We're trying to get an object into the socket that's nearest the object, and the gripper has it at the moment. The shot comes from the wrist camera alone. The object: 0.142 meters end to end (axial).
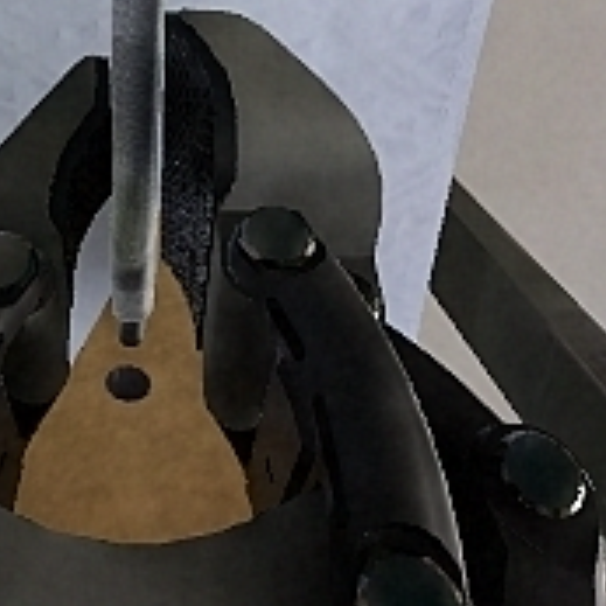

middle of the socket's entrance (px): (128, 383)
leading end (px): (130, 336)
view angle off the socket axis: 44 degrees
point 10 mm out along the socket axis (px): (130, 350)
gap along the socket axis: 11 mm
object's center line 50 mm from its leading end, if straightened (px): (144, 150)
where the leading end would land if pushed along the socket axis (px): (128, 370)
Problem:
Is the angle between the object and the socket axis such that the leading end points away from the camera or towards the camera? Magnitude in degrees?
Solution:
away, 9 degrees
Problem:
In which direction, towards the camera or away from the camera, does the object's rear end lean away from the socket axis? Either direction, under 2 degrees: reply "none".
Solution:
towards
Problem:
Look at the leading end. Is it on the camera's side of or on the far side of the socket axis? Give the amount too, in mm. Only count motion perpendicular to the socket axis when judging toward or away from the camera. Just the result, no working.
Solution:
far side, 4 mm
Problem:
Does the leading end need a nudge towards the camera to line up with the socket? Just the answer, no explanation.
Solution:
yes
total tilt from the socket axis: 9 degrees
